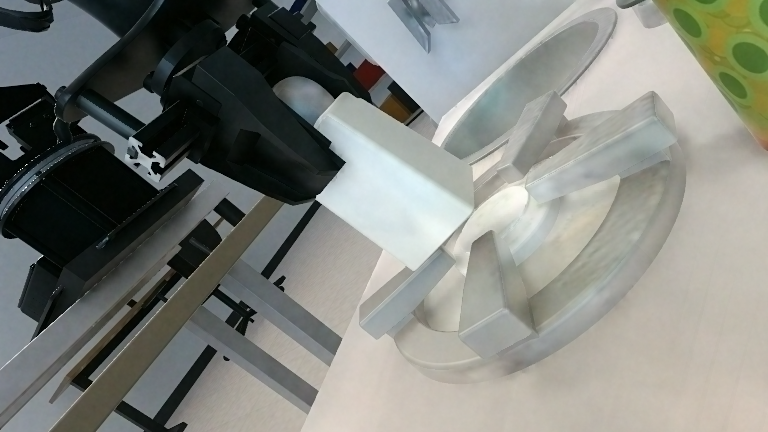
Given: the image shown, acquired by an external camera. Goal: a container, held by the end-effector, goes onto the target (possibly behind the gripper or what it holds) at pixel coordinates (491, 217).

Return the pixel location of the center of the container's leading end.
[444, 217]

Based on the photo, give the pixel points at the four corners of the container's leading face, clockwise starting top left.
[473, 165], [475, 210], [413, 274], [420, 223]

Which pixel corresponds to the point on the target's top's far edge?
[478, 207]

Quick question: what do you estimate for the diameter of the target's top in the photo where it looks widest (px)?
89 px

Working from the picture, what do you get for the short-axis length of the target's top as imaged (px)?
36 px

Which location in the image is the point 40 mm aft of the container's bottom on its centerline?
[356, 158]

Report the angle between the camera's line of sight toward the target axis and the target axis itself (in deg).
66°

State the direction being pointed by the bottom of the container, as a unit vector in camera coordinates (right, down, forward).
[0.82, 0.54, 0.18]

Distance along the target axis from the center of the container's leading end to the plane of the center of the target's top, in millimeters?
19 mm

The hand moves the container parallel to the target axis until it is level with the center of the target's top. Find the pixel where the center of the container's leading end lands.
[476, 248]

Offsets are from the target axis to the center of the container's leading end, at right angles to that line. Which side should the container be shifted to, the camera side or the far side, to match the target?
The far side, 12 mm.

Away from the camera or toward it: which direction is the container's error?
Toward the camera.

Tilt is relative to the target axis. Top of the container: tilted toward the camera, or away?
Away

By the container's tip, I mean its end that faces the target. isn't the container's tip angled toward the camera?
yes

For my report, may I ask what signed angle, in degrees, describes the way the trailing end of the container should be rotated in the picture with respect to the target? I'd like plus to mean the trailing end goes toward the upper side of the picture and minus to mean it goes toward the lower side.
+9°

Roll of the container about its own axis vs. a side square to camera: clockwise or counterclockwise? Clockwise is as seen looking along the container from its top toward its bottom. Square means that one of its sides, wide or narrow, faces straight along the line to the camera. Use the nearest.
clockwise

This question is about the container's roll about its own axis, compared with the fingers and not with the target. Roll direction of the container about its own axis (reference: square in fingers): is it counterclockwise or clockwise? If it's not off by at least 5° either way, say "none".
counterclockwise

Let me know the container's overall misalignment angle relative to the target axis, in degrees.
9°

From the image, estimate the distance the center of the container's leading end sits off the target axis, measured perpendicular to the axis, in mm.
17 mm
